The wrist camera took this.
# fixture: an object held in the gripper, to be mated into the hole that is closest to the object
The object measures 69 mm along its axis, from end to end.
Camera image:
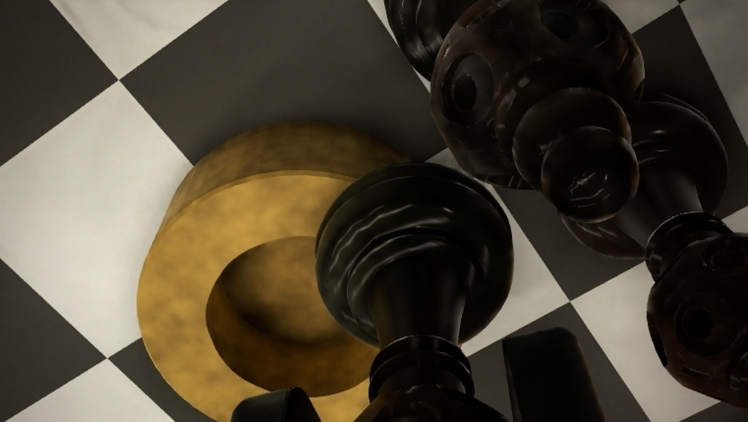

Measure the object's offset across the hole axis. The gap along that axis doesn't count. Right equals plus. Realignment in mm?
-16.8 mm

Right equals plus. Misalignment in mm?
16.8 mm

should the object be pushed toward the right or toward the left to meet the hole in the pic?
toward the left

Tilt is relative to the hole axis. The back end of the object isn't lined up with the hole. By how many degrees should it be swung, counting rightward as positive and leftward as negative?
+2°

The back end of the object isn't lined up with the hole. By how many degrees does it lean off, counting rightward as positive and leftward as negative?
-2°

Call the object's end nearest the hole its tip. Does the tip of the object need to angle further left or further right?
Further left

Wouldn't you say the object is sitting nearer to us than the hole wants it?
Yes

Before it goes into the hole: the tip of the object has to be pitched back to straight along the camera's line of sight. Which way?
Away from the lens

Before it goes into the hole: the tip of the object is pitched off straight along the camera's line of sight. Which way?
Toward the lens
